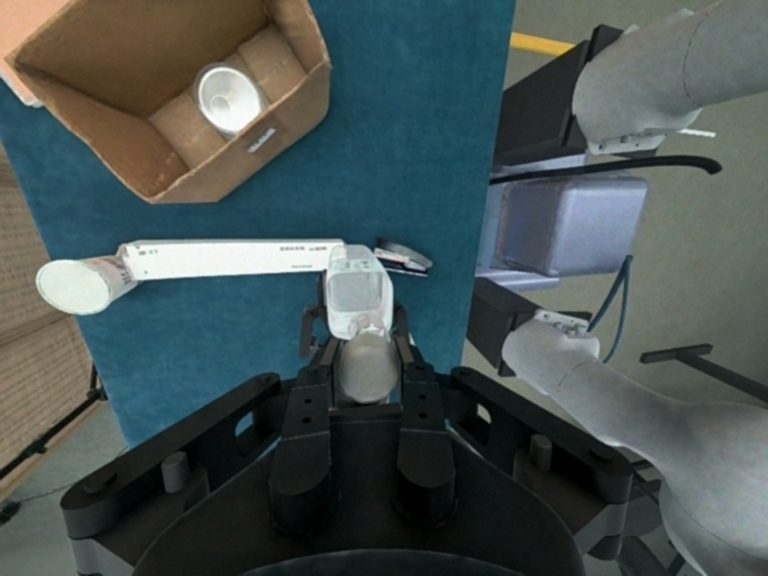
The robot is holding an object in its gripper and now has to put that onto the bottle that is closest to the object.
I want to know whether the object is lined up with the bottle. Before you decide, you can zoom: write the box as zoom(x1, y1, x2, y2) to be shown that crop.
zoom(310, 300, 410, 400)
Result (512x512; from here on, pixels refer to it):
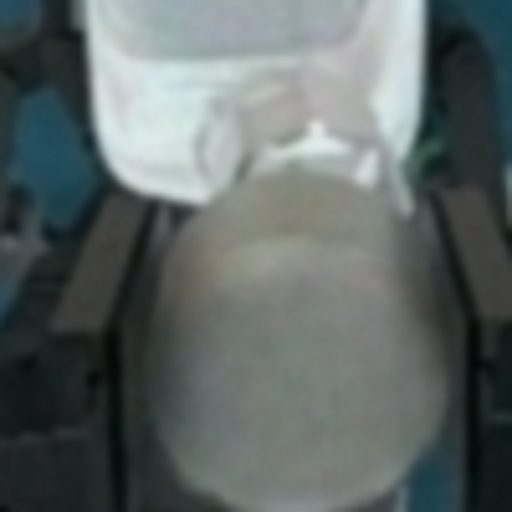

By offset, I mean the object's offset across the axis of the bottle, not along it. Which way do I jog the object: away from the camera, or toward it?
away

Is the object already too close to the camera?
Yes

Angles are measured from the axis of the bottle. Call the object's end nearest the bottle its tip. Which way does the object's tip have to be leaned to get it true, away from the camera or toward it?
Toward

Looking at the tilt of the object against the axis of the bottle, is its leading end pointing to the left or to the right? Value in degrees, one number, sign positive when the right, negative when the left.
5
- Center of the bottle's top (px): [315, 215]
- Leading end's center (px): [297, 301]
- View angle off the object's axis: 25 degrees
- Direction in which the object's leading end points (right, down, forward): [-0.06, -0.16, 0.99]
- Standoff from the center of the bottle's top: 1.86 cm
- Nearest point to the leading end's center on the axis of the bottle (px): [337, 299]
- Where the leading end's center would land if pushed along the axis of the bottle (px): [279, 216]
